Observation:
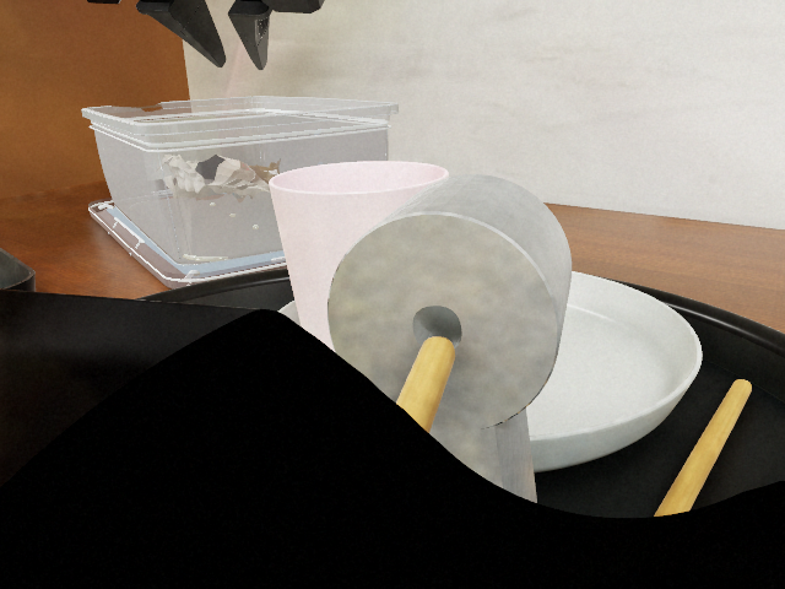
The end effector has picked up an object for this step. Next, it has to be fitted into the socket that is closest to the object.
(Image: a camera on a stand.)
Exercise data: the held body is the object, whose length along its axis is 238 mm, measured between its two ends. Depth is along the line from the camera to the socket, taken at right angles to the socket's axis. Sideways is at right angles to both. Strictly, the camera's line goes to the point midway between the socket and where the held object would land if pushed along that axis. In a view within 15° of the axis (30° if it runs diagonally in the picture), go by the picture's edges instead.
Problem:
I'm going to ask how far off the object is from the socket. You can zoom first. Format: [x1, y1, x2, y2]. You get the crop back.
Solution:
[360, 270, 510, 420]
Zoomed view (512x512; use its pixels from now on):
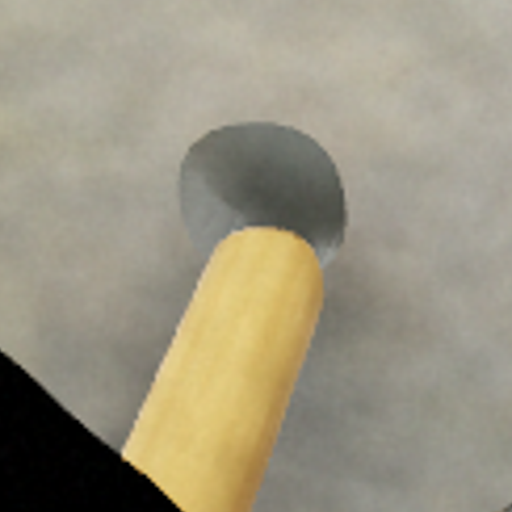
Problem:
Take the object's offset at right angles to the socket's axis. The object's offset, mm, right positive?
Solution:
2.5 mm
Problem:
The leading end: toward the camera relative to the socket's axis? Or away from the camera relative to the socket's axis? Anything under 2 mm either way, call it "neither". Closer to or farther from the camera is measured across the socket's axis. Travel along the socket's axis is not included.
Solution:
Away
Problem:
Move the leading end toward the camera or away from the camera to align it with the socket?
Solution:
Toward
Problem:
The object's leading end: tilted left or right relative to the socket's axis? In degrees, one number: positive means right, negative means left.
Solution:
-5
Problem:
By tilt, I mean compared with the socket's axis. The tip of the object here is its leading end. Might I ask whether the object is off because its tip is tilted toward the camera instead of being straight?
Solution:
Yes
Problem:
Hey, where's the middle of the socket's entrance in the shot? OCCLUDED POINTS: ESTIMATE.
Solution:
(261, 203)
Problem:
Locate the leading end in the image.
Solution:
(272, 267)
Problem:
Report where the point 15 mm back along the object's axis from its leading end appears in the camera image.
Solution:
(210, 421)
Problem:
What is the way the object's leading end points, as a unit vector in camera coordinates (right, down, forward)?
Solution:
[0.28, -0.50, 0.82]
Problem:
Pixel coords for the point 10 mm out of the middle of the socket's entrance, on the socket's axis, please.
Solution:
(219, 271)
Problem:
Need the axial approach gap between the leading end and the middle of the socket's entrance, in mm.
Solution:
0.5 mm
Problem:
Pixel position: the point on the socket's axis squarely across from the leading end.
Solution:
(259, 206)
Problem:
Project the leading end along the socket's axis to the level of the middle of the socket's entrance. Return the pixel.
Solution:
(274, 263)
